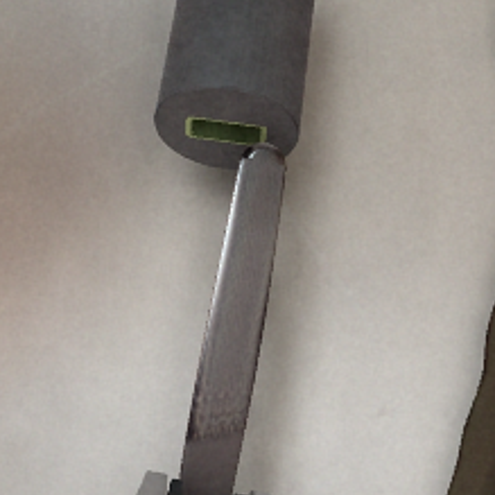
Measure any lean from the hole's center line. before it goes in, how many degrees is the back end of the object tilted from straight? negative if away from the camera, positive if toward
-8.9°

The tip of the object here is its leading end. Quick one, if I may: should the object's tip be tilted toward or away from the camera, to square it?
Away

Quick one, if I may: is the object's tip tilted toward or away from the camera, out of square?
Toward

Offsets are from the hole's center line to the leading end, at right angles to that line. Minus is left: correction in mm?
-9 mm
